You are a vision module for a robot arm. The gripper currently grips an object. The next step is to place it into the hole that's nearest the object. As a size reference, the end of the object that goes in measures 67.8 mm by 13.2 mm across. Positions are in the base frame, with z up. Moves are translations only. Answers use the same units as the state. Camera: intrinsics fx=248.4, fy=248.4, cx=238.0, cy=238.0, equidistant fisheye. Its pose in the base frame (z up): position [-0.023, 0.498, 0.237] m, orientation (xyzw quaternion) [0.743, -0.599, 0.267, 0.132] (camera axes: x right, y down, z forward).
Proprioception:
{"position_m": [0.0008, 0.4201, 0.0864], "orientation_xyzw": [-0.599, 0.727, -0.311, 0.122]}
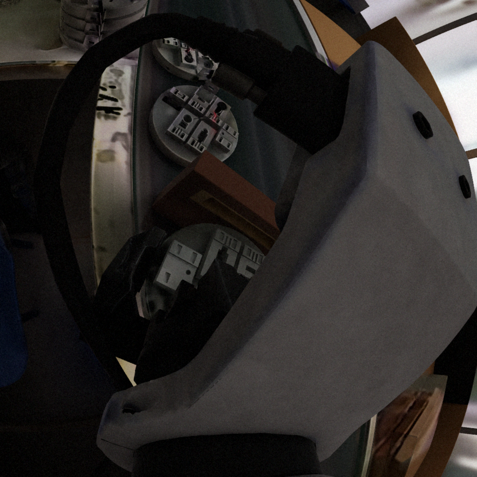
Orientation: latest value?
[-0.599, 0.727, -0.311, 0.122]
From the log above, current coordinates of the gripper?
[0.0008, 0.4201, 0.0864]
